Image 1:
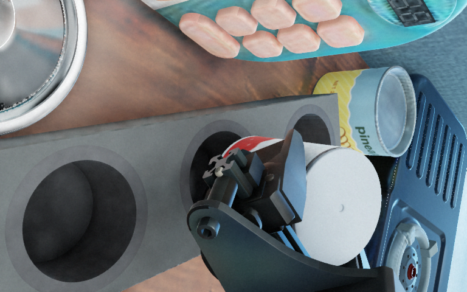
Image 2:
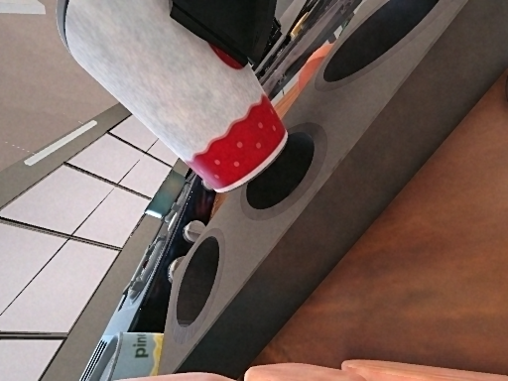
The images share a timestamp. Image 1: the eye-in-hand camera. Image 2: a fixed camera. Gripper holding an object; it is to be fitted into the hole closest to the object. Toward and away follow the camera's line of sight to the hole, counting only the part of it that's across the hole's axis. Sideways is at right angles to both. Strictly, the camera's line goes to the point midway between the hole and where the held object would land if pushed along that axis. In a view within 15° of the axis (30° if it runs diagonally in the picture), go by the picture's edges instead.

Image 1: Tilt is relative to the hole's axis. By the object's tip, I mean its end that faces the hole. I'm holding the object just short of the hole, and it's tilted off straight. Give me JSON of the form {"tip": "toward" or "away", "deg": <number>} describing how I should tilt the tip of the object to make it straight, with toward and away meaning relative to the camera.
{"tip": "toward", "deg": 14}
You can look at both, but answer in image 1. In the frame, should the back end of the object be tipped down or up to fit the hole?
up
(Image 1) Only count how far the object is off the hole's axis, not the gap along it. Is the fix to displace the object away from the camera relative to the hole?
No
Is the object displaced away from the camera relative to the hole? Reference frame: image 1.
Yes
